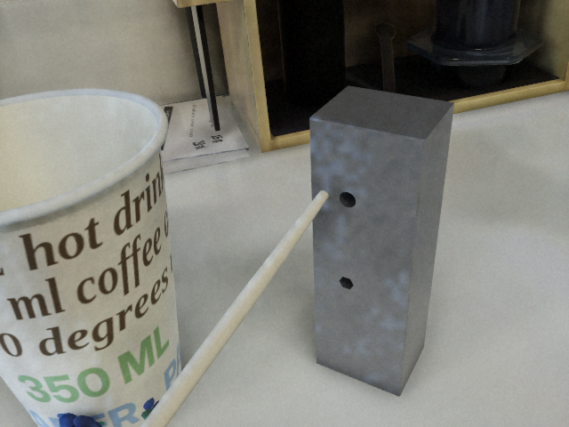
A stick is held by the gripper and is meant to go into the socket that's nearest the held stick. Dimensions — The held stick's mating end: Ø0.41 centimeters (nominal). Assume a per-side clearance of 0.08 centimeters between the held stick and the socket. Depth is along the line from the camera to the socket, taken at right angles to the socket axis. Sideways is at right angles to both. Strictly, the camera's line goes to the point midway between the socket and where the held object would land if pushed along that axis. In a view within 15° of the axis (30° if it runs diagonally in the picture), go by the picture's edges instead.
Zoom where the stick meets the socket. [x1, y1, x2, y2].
[270, 150, 370, 250]
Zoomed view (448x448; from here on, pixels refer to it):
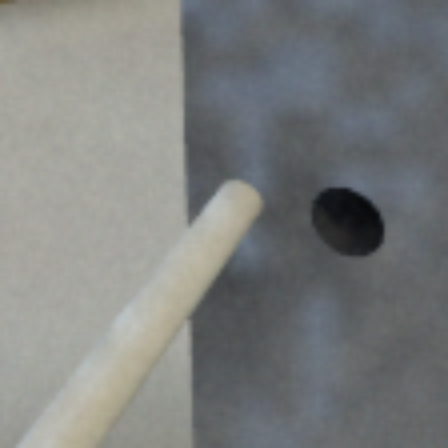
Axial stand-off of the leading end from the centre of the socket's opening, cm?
0.29 cm
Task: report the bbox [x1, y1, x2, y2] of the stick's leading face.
[224, 176, 265, 211]
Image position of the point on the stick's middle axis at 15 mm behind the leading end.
(137, 340)
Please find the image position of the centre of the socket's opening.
(347, 222)
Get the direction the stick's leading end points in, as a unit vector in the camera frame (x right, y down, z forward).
[0.52, -0.68, 0.51]
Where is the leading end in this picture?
(245, 194)
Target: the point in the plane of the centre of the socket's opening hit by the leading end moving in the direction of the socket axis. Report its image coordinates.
(263, 175)
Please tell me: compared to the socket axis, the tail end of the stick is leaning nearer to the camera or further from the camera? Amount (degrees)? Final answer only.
Further, 14 deg
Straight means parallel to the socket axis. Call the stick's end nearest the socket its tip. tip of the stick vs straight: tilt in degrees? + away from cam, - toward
-14°
